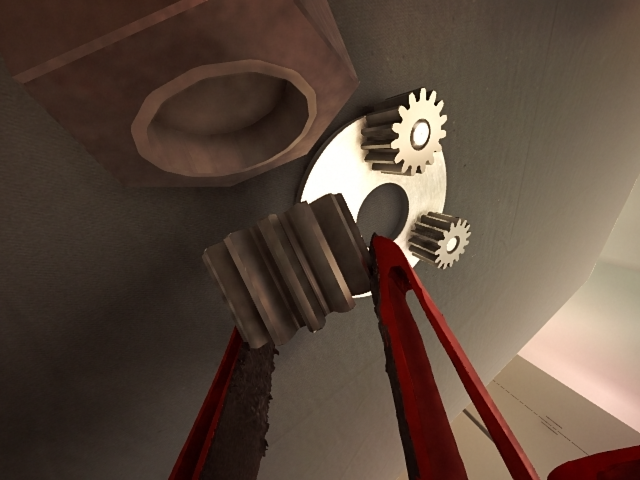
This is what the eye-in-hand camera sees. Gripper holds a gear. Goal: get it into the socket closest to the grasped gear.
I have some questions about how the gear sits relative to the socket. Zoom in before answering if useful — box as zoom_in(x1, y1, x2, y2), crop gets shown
zoom_in(40, 0, 400, 360)
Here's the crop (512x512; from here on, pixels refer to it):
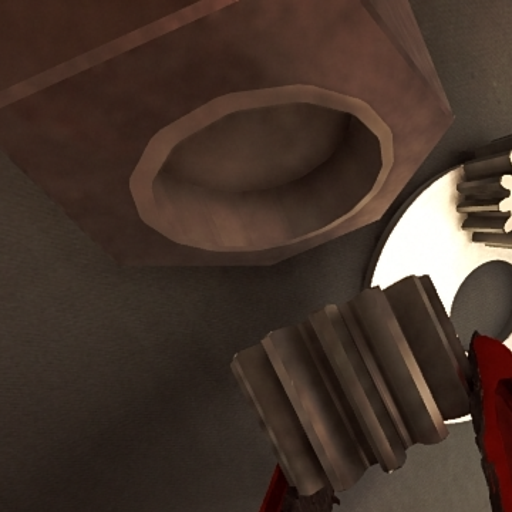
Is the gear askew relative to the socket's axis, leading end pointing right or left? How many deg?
Left, 2.8°
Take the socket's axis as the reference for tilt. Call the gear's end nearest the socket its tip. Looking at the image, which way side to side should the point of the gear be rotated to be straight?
Right
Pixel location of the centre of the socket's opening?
(284, 195)
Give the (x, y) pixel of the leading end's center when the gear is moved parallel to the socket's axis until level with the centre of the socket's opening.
(284, 195)
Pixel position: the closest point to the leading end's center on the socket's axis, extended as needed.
(335, 319)
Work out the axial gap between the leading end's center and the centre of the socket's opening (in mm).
27.5 mm
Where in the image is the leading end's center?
(336, 319)
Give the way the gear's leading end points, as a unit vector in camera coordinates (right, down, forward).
[-0.42, -0.90, -0.04]
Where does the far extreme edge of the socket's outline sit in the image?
(301, 236)
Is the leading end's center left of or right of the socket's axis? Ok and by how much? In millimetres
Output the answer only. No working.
0.0 mm
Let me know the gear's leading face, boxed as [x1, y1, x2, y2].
[229, 272, 428, 363]
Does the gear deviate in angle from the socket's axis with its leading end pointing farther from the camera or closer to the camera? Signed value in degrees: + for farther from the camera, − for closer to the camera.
-0.3
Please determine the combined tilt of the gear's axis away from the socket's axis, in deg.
2.8°
